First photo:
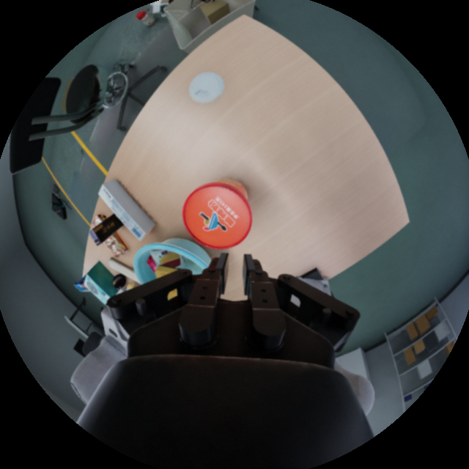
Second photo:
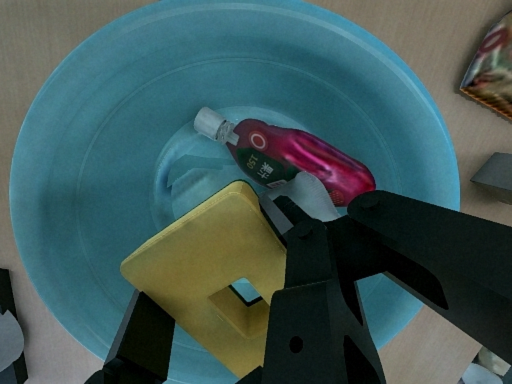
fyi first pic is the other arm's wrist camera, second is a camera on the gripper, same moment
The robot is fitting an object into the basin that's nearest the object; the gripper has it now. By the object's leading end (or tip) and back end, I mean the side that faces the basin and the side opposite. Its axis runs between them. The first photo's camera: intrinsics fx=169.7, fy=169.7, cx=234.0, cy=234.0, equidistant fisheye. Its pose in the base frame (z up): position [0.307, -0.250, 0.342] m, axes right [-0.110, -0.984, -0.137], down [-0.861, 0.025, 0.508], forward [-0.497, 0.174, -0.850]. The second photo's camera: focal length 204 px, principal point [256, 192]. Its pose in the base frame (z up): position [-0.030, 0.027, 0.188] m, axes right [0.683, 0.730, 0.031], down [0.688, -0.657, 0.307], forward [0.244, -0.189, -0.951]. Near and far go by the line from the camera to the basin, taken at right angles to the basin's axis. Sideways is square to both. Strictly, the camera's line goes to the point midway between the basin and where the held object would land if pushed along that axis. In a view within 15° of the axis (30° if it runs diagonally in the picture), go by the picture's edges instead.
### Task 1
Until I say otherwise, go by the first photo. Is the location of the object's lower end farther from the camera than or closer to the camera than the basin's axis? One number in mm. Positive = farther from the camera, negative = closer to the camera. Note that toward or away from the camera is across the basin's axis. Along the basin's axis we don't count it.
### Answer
-11

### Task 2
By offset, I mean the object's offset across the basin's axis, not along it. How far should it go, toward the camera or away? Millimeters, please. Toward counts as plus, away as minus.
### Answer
-11 mm

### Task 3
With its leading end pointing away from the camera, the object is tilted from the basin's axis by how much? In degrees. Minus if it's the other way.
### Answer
+0.8

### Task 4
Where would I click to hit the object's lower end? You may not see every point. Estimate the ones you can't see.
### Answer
[174, 281]

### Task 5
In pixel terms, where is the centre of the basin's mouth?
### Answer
[174, 282]

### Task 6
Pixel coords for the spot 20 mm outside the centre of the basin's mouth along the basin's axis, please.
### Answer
[171, 287]

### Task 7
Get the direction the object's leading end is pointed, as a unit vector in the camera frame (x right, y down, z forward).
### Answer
[0.13, -0.50, 0.86]

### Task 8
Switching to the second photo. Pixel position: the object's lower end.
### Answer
[245, 273]

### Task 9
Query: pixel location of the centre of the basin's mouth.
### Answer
[242, 251]

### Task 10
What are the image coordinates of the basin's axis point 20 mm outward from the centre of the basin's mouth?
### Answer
[241, 274]

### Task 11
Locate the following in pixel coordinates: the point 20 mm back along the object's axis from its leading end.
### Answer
[245, 301]

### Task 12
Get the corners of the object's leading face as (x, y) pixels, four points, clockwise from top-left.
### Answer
[142, 241], [243, 173], [334, 300], [247, 345]

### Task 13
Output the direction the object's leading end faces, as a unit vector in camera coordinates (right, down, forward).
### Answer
[-0.03, -0.32, 0.95]

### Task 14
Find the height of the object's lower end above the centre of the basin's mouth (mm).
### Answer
6 mm

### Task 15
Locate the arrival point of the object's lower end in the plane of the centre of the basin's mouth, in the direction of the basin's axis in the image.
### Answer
[245, 266]

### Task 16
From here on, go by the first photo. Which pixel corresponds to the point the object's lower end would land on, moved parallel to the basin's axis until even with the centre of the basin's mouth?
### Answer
[175, 279]

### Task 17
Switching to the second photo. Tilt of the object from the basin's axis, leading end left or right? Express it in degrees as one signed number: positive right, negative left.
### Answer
-0.1
